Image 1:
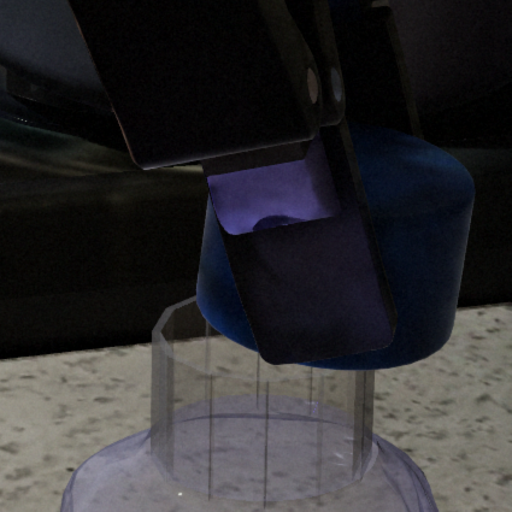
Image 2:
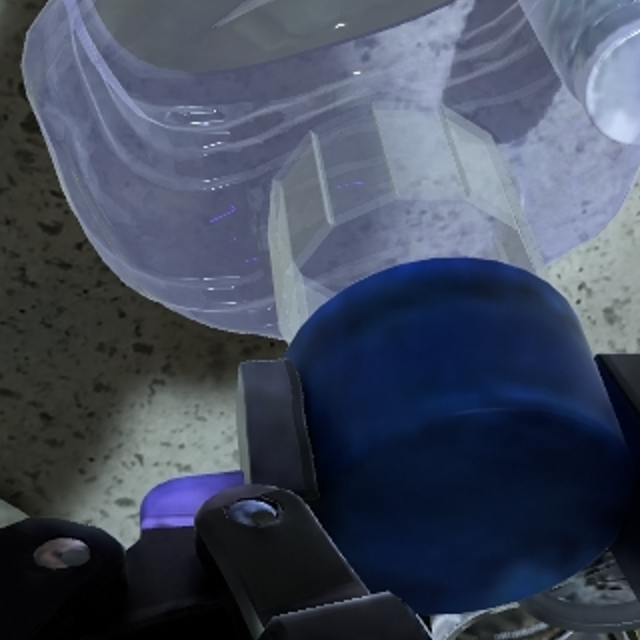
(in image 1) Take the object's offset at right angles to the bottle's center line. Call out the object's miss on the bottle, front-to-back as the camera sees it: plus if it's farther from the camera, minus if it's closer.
+1.3 mm

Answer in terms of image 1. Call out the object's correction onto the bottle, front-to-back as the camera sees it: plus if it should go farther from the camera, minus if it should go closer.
-1.3 mm

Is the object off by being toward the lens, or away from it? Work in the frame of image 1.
Away from the lens, 1.3 mm.

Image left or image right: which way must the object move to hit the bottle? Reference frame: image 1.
Image left

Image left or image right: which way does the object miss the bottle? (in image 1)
Image right

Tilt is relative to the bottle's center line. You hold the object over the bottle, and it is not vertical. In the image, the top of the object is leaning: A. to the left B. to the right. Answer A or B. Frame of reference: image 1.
B

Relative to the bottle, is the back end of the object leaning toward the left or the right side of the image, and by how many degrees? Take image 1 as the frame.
Toward the right side, 6 degrees
